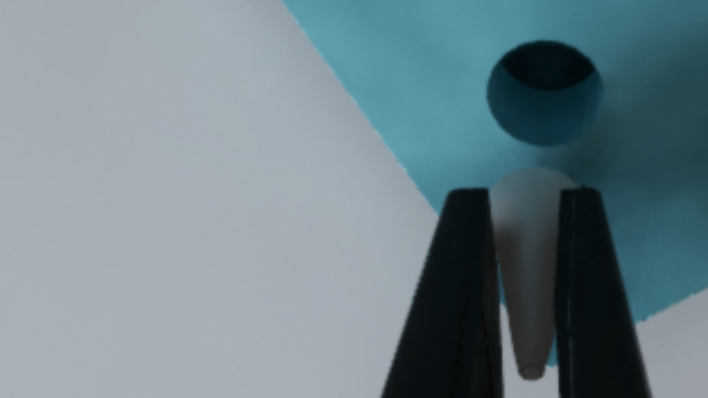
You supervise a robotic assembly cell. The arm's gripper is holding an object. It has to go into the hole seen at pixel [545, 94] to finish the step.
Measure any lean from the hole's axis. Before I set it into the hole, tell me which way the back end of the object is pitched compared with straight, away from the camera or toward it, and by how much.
Away from the camera by 15°

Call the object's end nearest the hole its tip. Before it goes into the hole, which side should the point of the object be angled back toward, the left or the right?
It should be angled back toward the right.

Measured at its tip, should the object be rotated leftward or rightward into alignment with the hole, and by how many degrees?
Rightward, 2°

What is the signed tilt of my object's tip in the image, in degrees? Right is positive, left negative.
-2°

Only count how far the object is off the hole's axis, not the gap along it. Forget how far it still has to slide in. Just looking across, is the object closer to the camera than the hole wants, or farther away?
farther away
